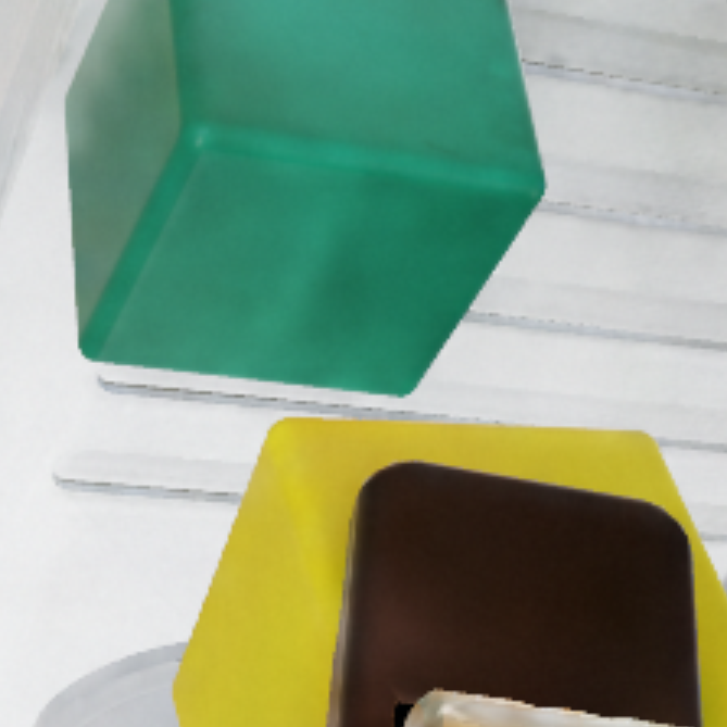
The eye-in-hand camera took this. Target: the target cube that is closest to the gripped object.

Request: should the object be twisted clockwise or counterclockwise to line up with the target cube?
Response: clockwise
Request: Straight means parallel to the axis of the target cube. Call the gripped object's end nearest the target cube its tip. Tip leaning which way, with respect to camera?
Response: Away from the camera.
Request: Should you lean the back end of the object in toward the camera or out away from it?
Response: away
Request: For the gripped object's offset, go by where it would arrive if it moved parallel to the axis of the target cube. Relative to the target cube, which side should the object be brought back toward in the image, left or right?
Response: Left
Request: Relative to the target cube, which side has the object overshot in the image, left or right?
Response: Right
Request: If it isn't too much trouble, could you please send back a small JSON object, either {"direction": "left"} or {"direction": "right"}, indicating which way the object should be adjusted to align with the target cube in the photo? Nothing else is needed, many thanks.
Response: {"direction": "left"}
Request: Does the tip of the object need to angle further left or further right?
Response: Further right
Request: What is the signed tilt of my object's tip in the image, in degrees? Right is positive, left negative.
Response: -7.2°
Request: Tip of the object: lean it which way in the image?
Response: Right
